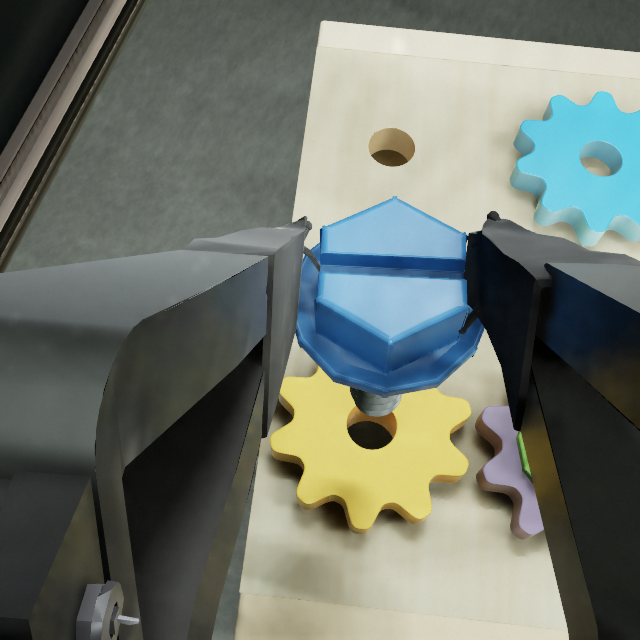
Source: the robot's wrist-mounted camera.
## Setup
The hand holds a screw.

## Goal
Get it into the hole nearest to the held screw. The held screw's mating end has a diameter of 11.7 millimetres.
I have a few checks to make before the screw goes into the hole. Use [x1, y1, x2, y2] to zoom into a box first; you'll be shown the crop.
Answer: [240, 300, 480, 540]
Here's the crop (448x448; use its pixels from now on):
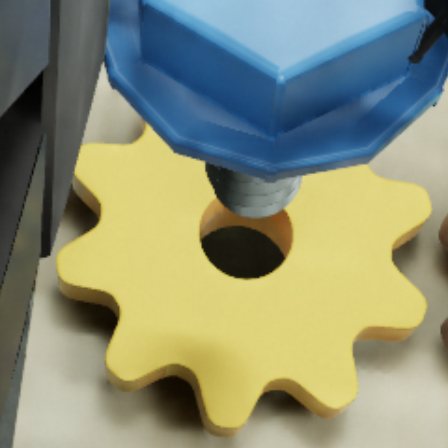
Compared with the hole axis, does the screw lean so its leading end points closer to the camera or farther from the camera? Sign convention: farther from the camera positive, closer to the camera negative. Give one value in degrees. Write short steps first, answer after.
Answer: Leading end at x=256, y=177
30 mm back along its center line: x=270, y=75
If it were straight, that would be at x=283, y=85
The difference has a component of 5.3 px farther from the camera
At about 9.11 px/mm, that's 5.3 / 9.11 = 0.6 mm
Its top leans asin(0.6 / 30) = 1° that way, so its leading end points closer to the camera
Answer: -1
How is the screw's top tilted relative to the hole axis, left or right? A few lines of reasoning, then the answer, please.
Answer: Leading end at x=256, y=177
30 mm back along its center line: x=270, y=75
If it were straight, that would be at x=283, y=85
The difference has a component of 14.8 px left
At about 9.93 px/mm, that's 14.8 / 9.93 = 1.5 mm
Its top leans asin(1.5 / 30) = 3° that way, so its leading end points right
Answer: Left
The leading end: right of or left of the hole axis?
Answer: Left
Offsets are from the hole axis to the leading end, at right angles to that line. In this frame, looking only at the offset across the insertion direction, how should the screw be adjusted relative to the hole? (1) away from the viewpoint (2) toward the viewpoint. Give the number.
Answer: 1
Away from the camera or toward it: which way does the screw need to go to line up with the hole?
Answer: away
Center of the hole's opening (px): x=246, y=232
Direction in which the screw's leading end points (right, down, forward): [0.02, 0.43, 0.90]
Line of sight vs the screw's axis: 20°
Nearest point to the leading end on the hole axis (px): x=270, y=154
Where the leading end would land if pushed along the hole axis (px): x=233, y=253
